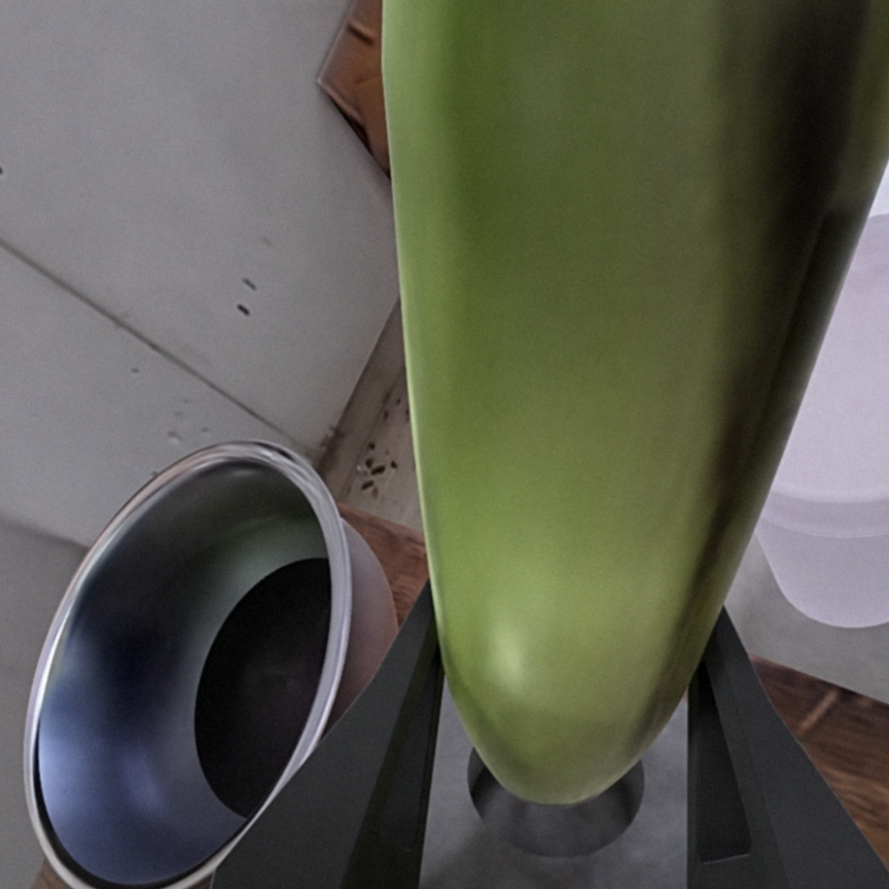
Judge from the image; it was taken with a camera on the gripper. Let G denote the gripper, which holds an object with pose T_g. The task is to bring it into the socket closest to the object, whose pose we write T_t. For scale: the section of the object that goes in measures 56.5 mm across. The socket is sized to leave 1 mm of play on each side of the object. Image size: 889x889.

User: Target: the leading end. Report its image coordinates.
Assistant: [554, 746]

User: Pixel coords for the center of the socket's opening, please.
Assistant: [557, 770]

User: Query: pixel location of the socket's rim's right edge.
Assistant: [644, 785]

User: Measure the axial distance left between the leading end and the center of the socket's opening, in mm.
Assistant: 9.5 mm

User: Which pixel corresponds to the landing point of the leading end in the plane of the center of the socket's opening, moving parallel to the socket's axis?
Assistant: [552, 761]

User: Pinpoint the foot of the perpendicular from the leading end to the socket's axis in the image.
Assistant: [559, 755]

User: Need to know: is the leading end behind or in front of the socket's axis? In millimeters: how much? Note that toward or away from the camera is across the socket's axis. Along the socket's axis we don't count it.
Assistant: behind, 3.3 mm

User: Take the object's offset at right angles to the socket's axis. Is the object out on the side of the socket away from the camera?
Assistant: Yes

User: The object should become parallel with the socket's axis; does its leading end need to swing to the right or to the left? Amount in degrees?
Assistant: left, 1°

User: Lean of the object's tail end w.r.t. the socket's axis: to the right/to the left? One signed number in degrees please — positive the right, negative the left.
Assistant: -1

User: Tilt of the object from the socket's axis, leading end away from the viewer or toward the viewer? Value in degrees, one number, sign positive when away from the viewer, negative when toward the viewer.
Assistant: 2
